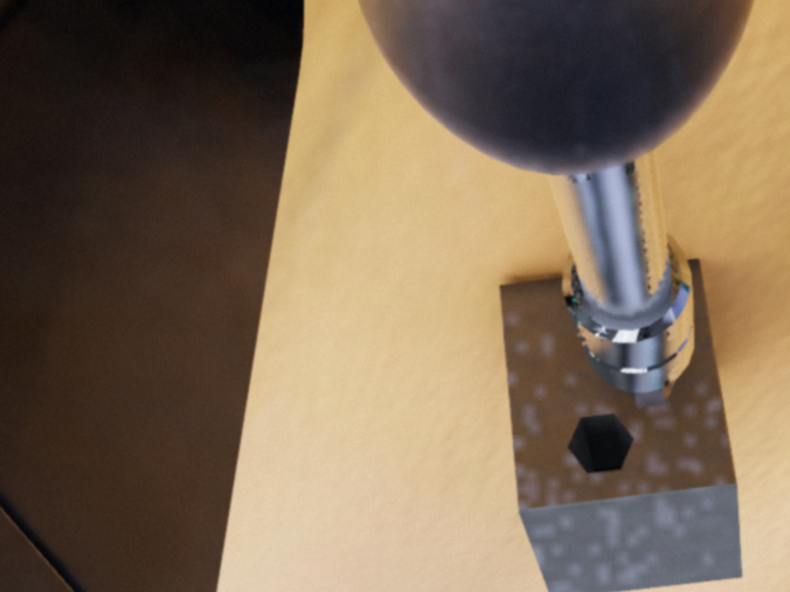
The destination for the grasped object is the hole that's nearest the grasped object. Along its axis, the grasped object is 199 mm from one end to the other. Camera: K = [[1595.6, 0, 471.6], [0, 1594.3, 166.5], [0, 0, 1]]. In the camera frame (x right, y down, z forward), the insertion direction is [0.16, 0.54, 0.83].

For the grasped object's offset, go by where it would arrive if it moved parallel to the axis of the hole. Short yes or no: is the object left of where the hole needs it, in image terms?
No

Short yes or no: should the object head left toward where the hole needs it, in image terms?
Yes

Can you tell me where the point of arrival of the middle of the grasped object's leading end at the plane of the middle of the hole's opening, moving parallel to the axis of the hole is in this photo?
x=656, y=434

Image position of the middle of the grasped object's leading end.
x=648, y=384

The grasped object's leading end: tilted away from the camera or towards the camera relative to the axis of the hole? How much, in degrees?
Away, 11°

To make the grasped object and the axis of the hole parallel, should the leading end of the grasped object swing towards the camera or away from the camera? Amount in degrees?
Towards, 11°

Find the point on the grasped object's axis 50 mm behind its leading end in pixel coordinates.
x=623, y=268

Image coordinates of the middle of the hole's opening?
x=600, y=443

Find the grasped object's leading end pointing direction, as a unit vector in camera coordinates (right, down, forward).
[0.15, 0.36, 0.92]

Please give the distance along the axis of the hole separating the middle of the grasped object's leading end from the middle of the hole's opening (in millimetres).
16 mm
